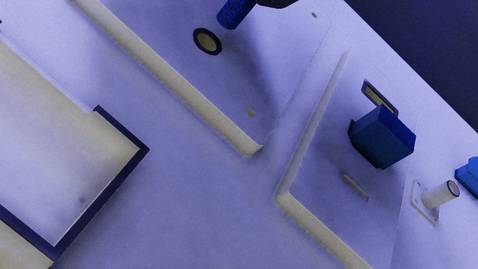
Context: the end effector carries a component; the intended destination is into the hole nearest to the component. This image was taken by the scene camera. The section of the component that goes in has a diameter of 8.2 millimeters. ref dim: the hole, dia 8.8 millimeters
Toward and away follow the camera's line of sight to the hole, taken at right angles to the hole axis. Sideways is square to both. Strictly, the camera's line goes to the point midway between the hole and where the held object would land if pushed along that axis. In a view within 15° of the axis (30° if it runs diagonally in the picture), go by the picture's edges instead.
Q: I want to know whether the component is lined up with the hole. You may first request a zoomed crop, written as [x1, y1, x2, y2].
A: [170, 0, 270, 100]
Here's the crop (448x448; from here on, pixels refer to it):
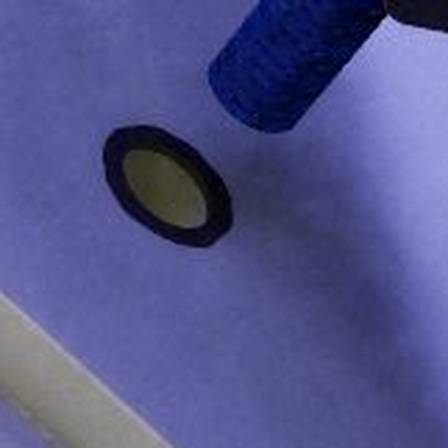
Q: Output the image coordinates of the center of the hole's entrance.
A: (168, 185)
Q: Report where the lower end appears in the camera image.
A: (253, 94)
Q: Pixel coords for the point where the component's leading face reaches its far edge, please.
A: (272, 71)
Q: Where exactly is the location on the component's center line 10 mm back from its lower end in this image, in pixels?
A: (321, 10)
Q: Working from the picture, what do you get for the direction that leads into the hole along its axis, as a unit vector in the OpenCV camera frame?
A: [-0.57, 0.49, 0.66]
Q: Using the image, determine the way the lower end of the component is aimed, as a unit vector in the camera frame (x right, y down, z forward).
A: [-0.54, 0.48, 0.70]
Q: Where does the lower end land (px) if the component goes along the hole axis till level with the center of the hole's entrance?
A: (164, 197)
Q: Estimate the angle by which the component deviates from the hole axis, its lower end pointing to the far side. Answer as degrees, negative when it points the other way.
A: 2
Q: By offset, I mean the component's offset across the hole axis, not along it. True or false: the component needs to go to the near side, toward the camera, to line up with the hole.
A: False
